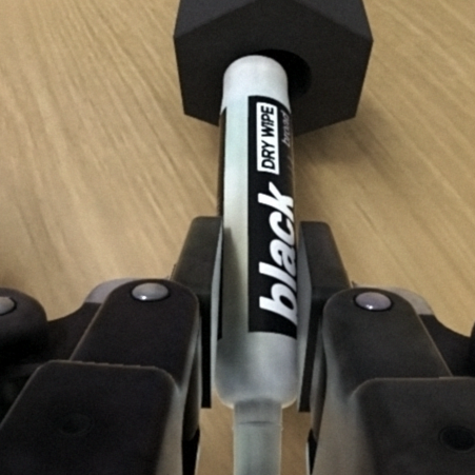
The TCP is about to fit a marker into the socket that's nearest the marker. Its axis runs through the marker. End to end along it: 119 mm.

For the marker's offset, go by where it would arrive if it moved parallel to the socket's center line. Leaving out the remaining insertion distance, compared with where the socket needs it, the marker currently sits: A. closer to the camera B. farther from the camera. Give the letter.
A

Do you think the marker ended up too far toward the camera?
Yes

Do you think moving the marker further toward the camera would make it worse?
Yes

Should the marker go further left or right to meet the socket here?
right

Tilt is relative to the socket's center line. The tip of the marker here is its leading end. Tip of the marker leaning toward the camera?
No
